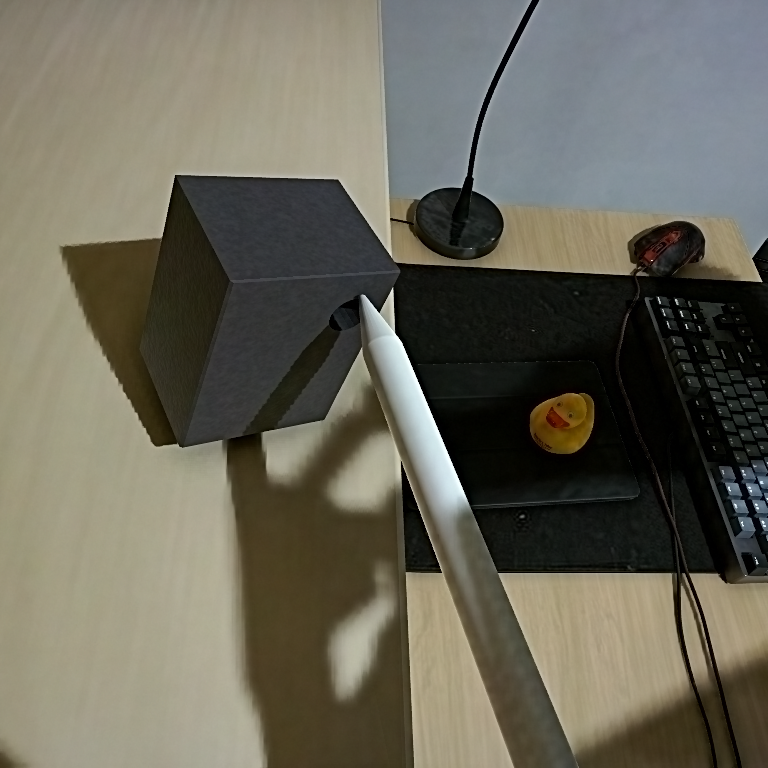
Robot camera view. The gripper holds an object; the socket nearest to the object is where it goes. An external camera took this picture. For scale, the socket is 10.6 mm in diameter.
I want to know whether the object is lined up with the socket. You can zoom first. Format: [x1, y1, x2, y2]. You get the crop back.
[260, 220, 440, 400]
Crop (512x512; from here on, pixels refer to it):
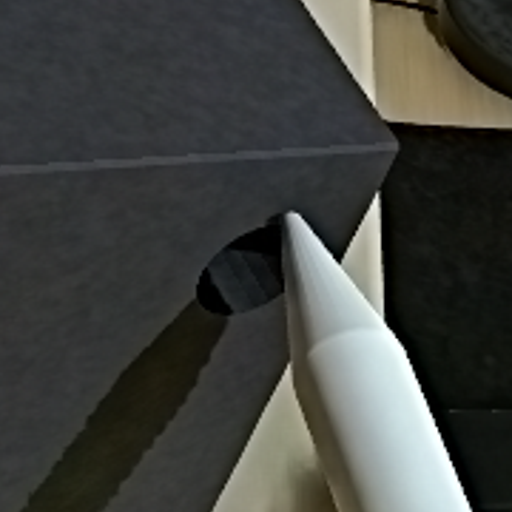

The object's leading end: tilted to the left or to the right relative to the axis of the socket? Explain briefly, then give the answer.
Leading end at (288, 216)
20 mm back along its center line: (360, 399)
If it were straight, that would be at (405, 401)
The difference has a component of 37.7 px to the left
At about 13.26 px/mm, that's 37.7 / 13.26 = 2.8 mm
Its rear end leans asin(2.8 / 20) = 8° that way, so its leading end points to the right
Answer: right

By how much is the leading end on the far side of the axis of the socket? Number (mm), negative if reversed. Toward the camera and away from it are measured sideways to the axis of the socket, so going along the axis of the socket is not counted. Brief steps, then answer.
Leading end at (288, 216), socket at (254, 270)
Gap along the axis ≈ 1.0 mm
Pushed straight in, it lands at (283, 208)
Its miss has a component of 37.8 px nearer to the camera
Scale that way ≈ 6.92 px/mm
Offset = 37.8 / 6.92 = 5.5 mm
Answer: -5.5

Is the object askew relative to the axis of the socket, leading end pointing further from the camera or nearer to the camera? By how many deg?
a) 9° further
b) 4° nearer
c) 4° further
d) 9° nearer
a
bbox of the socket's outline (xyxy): [196, 224, 311, 314]
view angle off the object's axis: 47°
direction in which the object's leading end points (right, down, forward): [-0.29, -0.75, 0.59]
